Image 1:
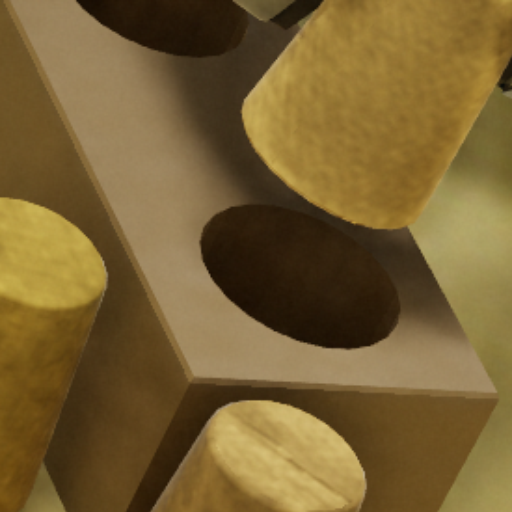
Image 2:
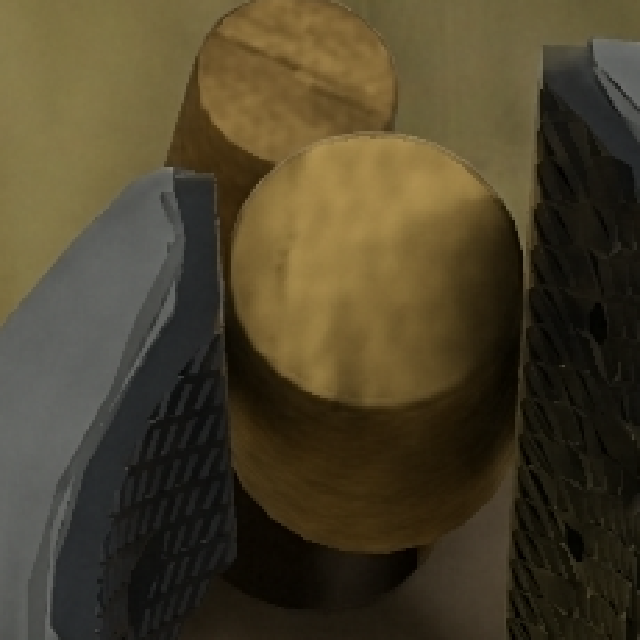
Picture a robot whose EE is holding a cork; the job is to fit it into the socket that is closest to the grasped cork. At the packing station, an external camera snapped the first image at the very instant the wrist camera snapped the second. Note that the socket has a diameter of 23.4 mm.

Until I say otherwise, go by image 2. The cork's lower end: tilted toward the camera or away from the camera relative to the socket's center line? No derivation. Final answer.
away
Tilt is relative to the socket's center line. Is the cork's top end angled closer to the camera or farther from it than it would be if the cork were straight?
It's angled closer to the camera.
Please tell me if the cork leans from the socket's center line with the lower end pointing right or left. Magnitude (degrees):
right, 5.5°
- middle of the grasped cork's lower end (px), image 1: [329, 162]
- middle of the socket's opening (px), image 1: [300, 275]
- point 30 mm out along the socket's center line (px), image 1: [407, 64]
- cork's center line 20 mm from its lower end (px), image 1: [426, 20]
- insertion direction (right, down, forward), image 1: [-0.38, 0.72, 0.57]
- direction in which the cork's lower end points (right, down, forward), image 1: [-0.51, 0.72, 0.46]
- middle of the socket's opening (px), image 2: [311, 466]
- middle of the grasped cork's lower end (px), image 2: [371, 403]
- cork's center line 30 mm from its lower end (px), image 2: [374, 267]
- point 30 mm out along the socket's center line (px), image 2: [363, 315]
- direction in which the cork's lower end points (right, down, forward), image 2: [0.01, 0.35, 0.94]
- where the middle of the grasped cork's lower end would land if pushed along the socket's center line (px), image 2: [344, 470]
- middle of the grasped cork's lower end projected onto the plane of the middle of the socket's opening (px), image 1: [277, 265]
